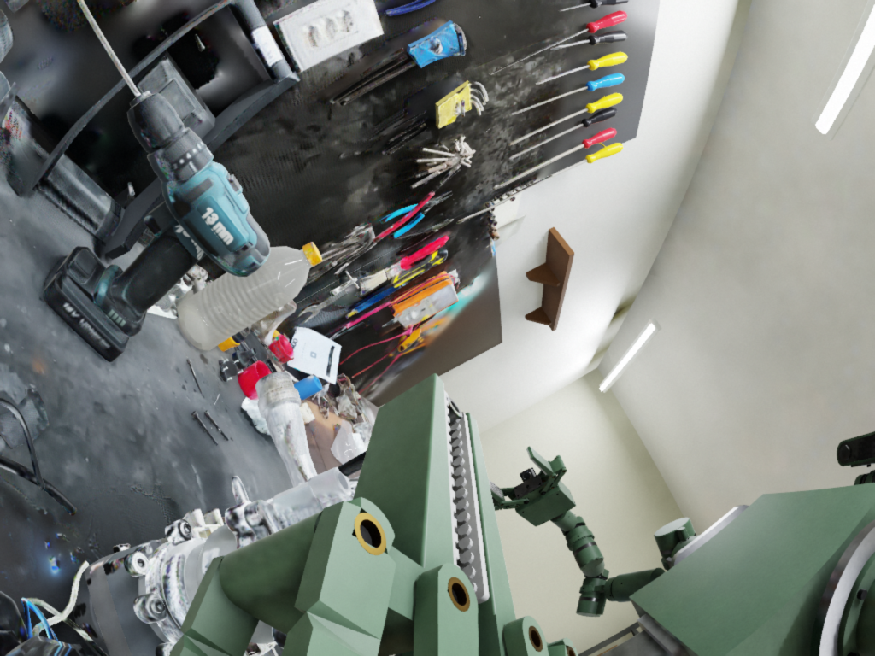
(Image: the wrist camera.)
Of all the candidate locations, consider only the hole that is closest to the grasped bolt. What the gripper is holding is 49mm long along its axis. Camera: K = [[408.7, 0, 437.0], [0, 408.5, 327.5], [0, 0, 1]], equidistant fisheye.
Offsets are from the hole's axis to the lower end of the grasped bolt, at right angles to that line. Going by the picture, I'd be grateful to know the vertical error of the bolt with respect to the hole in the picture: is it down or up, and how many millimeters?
Up, 3.1 mm

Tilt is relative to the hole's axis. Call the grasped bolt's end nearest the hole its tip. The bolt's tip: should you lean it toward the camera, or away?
toward

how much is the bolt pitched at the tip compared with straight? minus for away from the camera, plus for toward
-14.7°

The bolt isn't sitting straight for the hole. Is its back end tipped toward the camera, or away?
Toward

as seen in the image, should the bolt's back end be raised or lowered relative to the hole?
it should be lowered.
